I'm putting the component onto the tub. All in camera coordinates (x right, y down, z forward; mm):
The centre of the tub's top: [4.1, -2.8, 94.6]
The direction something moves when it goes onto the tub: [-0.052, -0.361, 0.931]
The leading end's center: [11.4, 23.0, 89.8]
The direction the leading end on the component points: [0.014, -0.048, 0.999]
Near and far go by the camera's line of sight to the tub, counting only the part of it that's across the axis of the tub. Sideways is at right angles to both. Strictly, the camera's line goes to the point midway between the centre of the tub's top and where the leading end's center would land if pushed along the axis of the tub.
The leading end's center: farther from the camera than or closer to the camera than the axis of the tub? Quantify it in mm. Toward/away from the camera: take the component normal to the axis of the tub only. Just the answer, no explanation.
23.2 mm farther
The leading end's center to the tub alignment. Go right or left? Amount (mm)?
0.3 mm left
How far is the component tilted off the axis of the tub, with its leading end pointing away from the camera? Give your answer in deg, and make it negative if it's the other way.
+19
